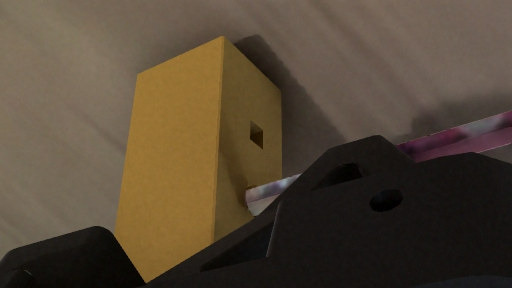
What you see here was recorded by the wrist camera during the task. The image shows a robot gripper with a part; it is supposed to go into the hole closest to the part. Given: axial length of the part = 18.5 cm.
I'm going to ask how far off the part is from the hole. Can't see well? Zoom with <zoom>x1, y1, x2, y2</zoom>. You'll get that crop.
<zoom>200, 160, 300, 260</zoom>
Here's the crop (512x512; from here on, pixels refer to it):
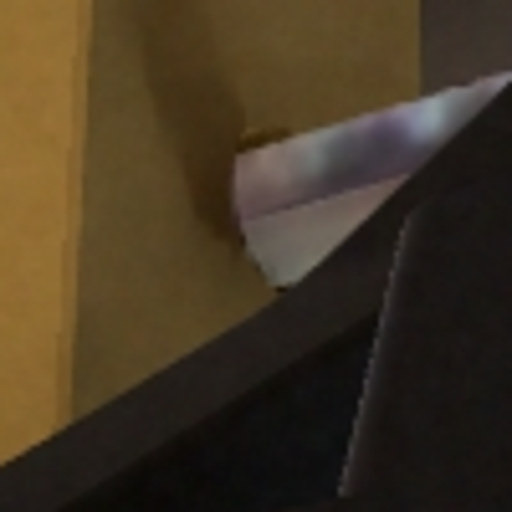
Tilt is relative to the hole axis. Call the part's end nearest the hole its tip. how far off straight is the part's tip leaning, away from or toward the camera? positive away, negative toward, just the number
-9.4°
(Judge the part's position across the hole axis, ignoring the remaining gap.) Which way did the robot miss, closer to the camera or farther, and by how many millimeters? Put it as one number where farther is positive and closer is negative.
-4.7 mm
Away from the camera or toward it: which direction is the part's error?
Toward the camera.
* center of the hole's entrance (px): [285, 212]
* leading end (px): [256, 220]
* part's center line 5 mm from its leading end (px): [347, 194]
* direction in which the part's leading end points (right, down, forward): [-0.90, 0.29, 0.32]
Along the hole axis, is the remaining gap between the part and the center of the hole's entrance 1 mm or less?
yes
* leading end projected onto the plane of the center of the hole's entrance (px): [239, 225]
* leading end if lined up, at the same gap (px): [301, 207]
